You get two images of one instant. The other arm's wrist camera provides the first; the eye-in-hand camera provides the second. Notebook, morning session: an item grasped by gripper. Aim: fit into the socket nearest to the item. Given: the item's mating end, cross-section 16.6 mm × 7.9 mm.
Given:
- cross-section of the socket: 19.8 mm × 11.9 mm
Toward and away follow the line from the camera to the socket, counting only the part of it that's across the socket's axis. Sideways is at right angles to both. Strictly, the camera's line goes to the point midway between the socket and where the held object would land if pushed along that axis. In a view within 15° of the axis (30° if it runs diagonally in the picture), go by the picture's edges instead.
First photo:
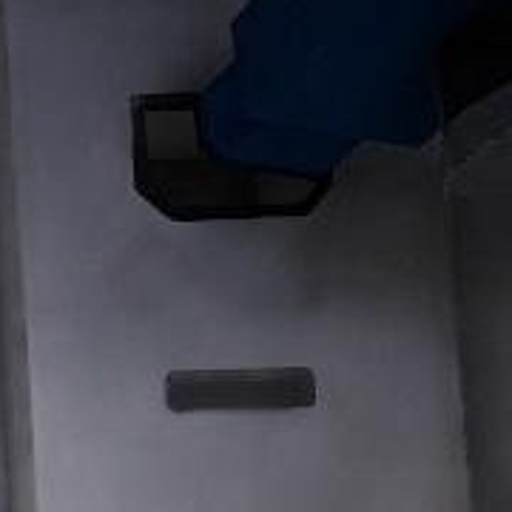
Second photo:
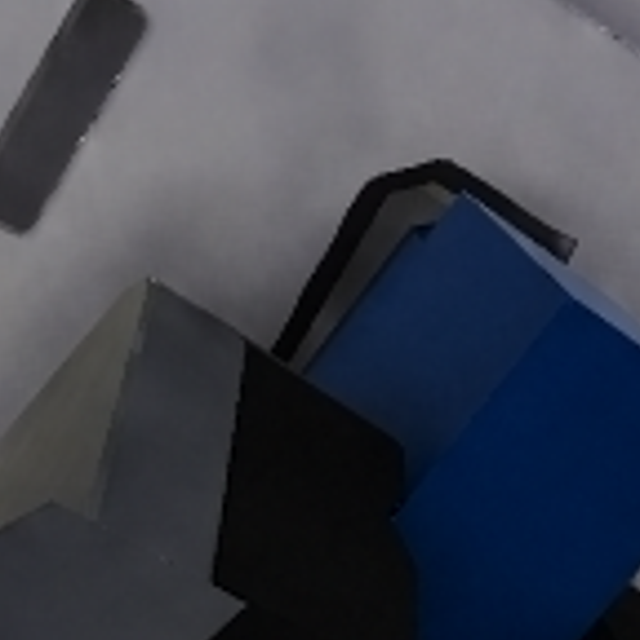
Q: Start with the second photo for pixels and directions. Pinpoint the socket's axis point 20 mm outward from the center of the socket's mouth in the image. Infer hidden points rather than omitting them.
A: (469, 374)

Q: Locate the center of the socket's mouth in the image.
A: (406, 330)

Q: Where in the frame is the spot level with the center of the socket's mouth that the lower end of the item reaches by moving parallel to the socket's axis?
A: (388, 326)

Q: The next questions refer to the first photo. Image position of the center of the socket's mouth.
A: (232, 155)

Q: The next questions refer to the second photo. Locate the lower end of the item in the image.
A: (399, 335)

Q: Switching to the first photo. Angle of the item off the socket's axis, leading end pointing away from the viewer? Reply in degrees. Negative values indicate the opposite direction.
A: -14.3

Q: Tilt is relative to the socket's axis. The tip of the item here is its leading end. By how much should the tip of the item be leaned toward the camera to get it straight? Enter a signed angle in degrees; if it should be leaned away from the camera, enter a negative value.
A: -14.3°

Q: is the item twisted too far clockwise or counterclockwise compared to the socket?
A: clockwise

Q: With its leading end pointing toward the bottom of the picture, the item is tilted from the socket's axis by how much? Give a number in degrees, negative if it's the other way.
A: 0.6

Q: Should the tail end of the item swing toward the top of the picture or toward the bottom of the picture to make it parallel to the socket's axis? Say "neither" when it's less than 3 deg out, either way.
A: neither

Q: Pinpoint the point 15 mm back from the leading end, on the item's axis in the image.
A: (372, 40)

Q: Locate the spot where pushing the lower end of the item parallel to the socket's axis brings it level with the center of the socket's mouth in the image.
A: (237, 165)

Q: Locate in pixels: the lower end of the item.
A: (261, 143)

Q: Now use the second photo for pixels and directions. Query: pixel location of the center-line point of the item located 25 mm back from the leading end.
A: (510, 525)

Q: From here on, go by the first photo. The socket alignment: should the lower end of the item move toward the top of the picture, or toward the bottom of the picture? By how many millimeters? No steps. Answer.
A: up, 1.2 mm

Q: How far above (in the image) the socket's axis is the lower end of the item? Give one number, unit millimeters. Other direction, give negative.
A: -1.2

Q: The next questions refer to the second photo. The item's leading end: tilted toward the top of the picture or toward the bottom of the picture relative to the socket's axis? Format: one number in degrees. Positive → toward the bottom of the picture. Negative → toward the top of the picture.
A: -14.0

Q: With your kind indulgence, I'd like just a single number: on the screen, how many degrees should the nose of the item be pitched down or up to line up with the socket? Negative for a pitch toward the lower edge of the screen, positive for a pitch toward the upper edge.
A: -14.0°
